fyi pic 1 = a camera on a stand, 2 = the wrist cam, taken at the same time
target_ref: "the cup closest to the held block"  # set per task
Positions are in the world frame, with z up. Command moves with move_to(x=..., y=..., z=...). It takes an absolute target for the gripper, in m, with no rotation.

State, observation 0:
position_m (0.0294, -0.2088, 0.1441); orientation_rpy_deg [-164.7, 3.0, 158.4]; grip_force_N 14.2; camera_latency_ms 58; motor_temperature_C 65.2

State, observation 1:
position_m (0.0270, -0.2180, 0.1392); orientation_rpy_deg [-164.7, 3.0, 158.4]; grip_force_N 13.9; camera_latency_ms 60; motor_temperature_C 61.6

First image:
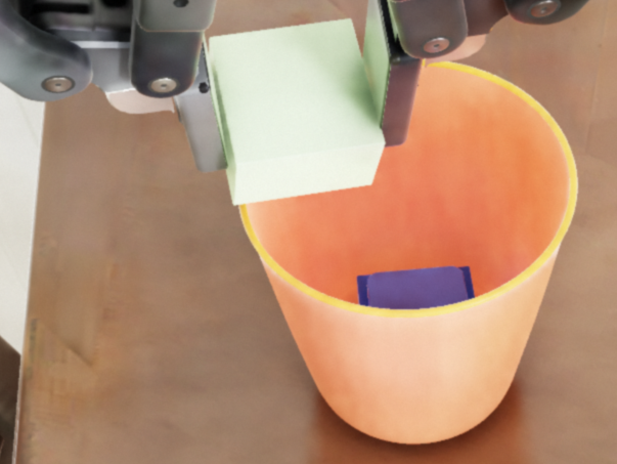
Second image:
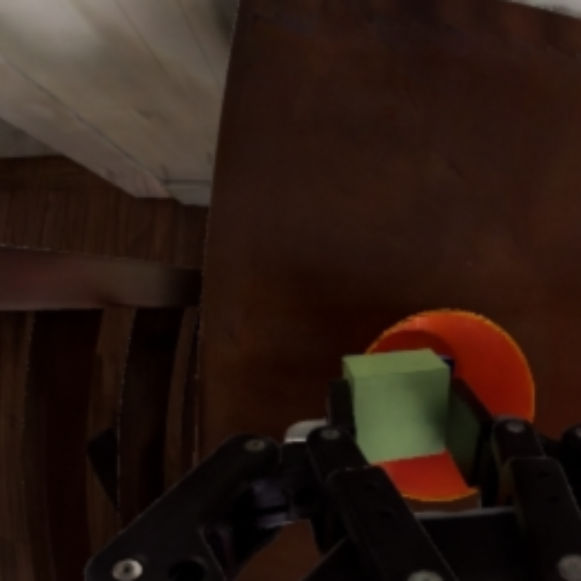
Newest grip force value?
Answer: 13.9 N
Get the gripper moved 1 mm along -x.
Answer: move_to(x=0.0260, y=-0.2180, z=0.1392)
